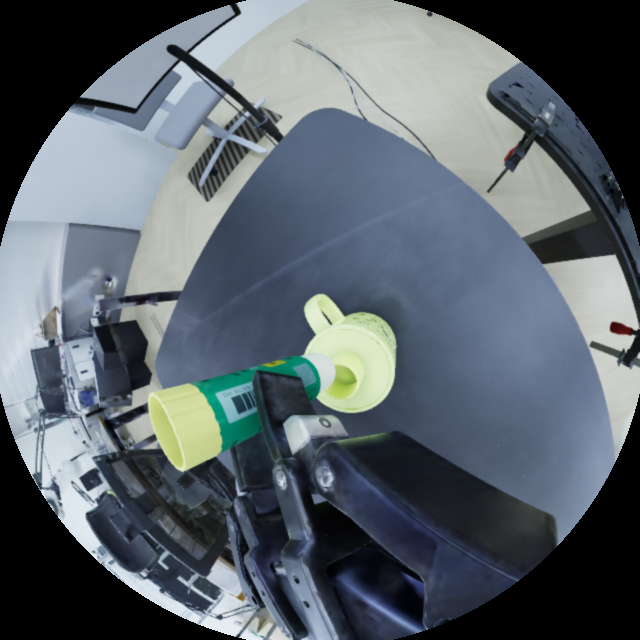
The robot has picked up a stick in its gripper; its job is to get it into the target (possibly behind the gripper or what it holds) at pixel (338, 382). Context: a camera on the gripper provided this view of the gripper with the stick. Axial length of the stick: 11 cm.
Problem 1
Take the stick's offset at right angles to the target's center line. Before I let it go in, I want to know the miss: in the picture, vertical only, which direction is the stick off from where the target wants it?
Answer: Up
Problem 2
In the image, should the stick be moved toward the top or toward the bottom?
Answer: Bottom
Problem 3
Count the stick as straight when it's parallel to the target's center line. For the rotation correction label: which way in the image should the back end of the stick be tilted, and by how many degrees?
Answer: Right, 10.8°
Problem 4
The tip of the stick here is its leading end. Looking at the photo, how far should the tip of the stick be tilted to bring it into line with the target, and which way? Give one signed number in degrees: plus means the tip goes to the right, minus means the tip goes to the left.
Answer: -10.8°
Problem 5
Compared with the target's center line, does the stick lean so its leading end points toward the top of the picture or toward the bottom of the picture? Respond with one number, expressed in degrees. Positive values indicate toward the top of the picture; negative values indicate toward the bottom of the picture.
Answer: -4.3
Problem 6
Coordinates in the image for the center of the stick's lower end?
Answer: (319, 370)
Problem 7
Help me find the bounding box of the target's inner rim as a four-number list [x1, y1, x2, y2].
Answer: [321, 364, 357, 398]
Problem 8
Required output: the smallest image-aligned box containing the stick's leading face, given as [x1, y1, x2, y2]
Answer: [304, 352, 336, 387]
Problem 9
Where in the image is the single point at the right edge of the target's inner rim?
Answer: (357, 384)
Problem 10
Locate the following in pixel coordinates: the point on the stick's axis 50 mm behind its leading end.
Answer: (271, 391)
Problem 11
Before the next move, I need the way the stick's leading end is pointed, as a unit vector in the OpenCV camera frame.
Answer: [0.50, -0.04, 0.87]
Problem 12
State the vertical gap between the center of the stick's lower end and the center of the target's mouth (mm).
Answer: 13.5 mm
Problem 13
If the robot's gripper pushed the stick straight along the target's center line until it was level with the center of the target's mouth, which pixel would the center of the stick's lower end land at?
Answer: (325, 364)
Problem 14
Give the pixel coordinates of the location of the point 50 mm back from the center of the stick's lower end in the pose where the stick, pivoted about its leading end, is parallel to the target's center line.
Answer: (287, 402)
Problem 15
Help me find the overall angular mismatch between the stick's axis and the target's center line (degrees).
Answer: 11.7°
